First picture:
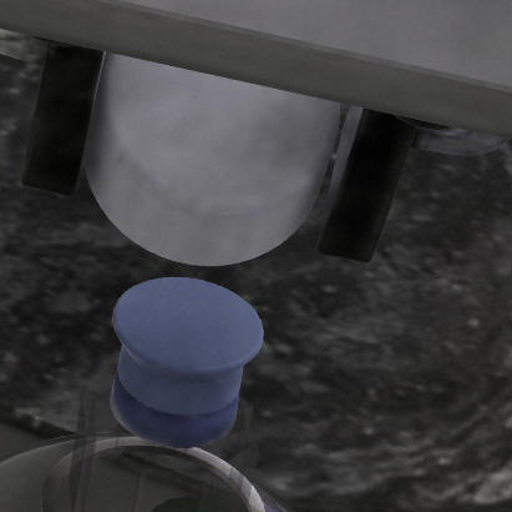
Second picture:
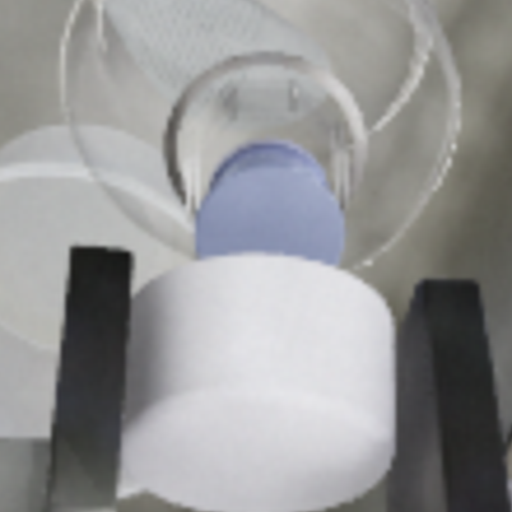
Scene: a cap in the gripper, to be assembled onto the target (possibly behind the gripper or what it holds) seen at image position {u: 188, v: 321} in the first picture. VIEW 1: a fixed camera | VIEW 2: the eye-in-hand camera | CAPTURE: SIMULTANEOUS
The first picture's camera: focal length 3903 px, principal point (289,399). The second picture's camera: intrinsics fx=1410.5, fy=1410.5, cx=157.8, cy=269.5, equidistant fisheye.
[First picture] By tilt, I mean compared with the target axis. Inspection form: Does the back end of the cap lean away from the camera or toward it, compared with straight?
The back end leans 31° toward the camera.
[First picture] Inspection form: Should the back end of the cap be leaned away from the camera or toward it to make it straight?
The back end should be leaned 31° away from the camera.
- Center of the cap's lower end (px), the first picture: (203,154)
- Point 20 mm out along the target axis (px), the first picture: (210,202)
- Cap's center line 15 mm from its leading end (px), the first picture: (217,106)
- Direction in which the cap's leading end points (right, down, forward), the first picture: [-0.14, 0.35, 0.93]
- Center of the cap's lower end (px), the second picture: (257,329)
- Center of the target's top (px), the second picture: (269,236)
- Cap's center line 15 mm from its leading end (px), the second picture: (254,442)
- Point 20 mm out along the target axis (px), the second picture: (272,303)
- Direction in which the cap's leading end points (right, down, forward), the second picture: [0.05, -0.83, 0.55]
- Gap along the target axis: 27.3 mm
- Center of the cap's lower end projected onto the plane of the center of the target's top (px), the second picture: (254,235)
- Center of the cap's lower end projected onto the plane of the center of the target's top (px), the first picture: (174,318)
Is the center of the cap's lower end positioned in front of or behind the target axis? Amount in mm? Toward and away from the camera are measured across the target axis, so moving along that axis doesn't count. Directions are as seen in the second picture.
In front, 0.4 mm
